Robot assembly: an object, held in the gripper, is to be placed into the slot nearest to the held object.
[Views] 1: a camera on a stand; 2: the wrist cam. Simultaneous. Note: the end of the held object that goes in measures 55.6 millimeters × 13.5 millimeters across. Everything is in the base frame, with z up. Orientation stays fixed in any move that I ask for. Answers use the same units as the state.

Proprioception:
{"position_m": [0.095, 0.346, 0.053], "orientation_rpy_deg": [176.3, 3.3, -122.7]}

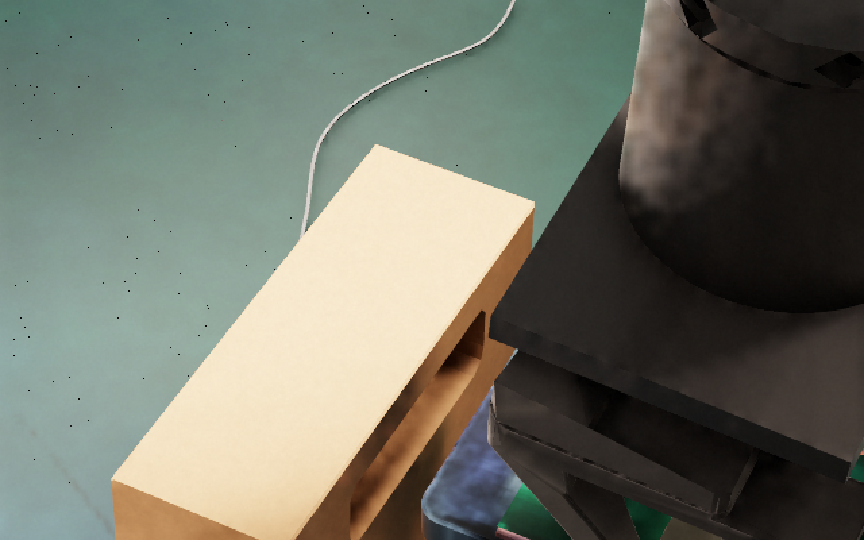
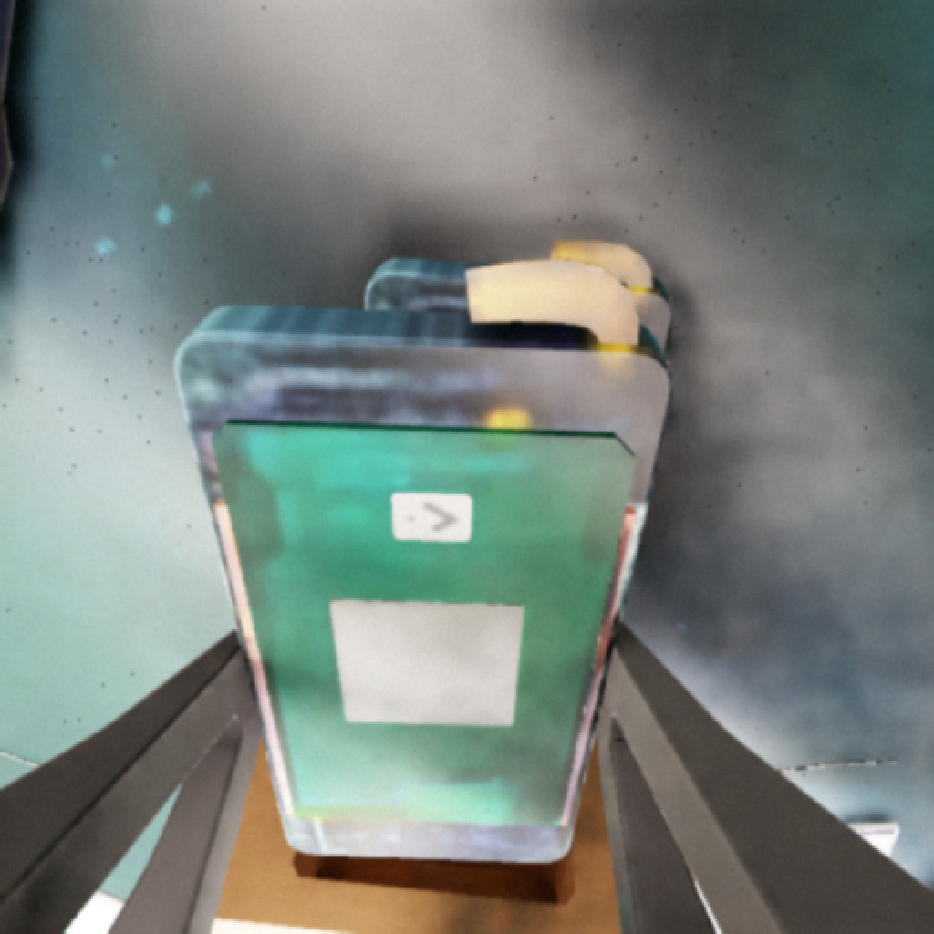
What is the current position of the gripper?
[0.095, 0.346, 0.053]

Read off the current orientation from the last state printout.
[176.3, 3.3, -122.7]
